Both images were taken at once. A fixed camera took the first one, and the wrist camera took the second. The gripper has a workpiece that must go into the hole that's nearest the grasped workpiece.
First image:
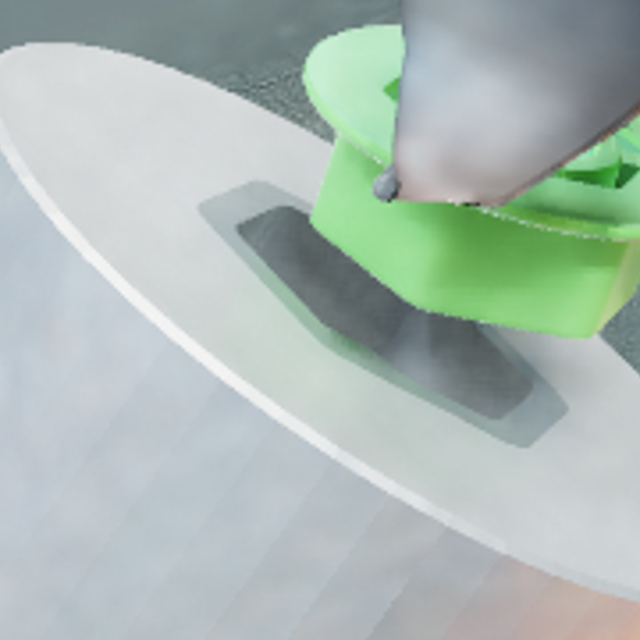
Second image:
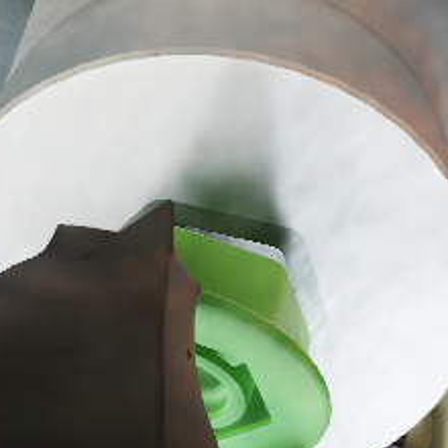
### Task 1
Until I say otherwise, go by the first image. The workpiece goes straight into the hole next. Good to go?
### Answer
No. Tilt the workpiece's tail end 15 degrees right and 8 degrees away from the camera, pivoting on its leading end. Move the workpiece 0.0032 m left and 0.0056 m toward the camera. Then slide it straight in.
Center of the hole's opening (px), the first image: [388, 310]
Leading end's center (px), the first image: [474, 259]
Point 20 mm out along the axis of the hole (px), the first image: [534, 105]
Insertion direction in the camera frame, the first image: [-0.59, 0.80, 0.11]
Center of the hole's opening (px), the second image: [200, 312]
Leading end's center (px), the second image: [202, 302]
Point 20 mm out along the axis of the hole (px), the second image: [185, 428]
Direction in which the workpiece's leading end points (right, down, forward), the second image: [0.26, -0.73, 0.63]
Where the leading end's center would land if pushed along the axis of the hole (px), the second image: [205, 272]
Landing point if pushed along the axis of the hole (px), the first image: [432, 317]
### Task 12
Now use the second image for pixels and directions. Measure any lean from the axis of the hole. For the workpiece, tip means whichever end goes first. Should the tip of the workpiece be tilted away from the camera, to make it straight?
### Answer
Yes
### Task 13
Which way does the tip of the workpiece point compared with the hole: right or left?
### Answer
Right
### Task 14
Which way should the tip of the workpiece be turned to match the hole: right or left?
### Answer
Left
